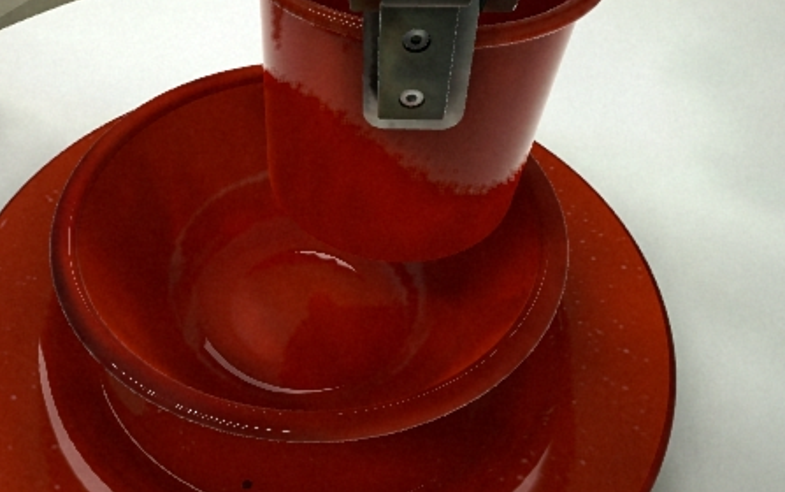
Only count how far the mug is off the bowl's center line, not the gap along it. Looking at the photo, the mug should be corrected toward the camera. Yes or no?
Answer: Yes
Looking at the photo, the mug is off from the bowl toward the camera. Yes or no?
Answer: No
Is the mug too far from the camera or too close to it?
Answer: Too far from the camera, by 10.2 mm.
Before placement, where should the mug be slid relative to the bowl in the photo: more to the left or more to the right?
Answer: It should be slid more to the left.
